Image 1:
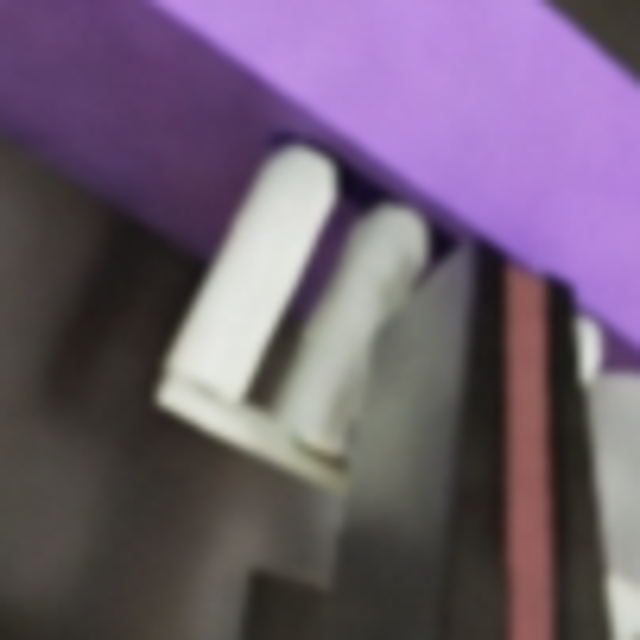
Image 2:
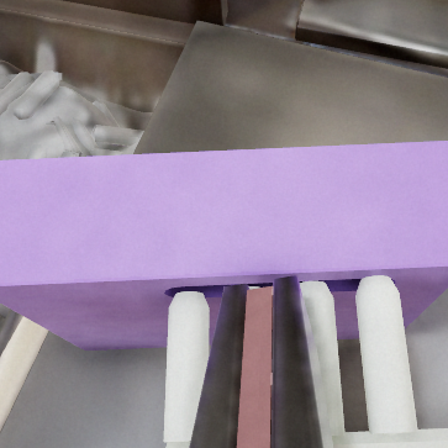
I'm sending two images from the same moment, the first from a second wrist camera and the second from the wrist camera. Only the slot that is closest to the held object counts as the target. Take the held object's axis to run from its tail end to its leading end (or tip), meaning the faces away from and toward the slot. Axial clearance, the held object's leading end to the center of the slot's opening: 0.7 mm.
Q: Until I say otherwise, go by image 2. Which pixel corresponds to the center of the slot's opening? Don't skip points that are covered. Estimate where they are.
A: [280, 288]

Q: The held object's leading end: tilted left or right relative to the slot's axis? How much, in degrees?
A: Right, 1°

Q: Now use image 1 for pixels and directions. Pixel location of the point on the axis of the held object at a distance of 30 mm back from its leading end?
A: [341, 479]

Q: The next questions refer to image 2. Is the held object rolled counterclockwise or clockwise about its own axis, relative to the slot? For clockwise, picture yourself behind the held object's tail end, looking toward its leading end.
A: Counterclockwise

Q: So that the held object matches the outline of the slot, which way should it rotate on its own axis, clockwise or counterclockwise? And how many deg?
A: Clockwise, 11°

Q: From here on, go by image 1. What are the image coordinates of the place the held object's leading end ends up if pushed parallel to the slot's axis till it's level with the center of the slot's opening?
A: [449, 239]

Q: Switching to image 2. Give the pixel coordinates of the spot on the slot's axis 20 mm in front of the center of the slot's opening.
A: [285, 389]

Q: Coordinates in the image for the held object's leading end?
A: [280, 287]

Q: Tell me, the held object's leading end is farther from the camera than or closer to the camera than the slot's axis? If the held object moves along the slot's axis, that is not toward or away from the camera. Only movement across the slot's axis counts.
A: Closer

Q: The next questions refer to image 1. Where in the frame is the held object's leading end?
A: [447, 244]

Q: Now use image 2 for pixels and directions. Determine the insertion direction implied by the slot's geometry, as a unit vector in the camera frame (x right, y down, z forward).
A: [-0.04, -0.89, 0.45]

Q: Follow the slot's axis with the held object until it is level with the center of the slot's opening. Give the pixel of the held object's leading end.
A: [279, 284]

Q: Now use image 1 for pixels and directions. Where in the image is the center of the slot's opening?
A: [430, 239]
